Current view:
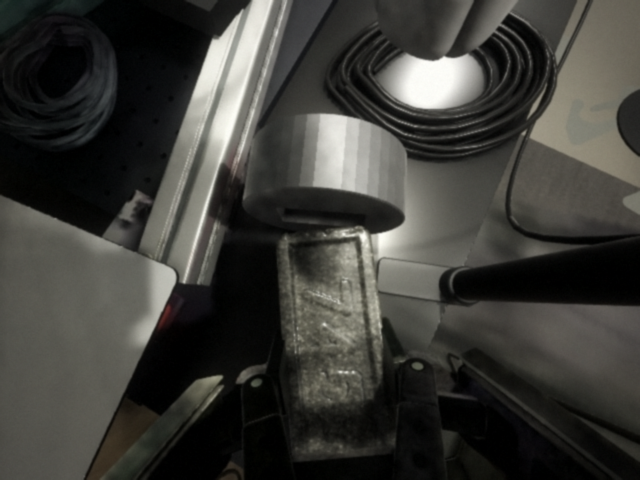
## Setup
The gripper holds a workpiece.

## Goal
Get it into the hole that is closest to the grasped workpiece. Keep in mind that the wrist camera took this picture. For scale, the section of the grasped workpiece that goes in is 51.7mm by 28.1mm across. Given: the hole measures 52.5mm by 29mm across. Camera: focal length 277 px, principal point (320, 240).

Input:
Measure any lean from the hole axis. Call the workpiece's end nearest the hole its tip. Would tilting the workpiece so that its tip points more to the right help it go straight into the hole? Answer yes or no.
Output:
yes
